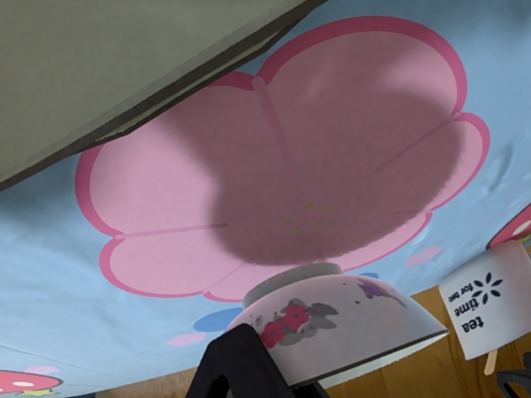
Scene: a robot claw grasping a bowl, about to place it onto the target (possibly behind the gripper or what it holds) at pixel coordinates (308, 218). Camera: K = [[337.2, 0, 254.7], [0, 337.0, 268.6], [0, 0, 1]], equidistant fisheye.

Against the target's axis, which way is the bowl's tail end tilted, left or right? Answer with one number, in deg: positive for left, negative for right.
-1
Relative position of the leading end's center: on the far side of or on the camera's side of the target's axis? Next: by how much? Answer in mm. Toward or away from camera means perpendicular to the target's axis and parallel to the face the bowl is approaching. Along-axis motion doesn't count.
Far side, 11 mm
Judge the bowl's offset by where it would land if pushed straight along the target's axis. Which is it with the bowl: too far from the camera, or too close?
Too far from the camera, 11 mm.
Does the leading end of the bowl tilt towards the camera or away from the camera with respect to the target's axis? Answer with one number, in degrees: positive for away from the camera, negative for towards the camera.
0
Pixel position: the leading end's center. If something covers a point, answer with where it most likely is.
(293, 289)
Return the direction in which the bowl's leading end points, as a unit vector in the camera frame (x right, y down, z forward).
[-0.28, -0.87, 0.42]
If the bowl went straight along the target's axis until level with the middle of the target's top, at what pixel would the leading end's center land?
(277, 244)
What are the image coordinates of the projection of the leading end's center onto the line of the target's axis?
(327, 266)
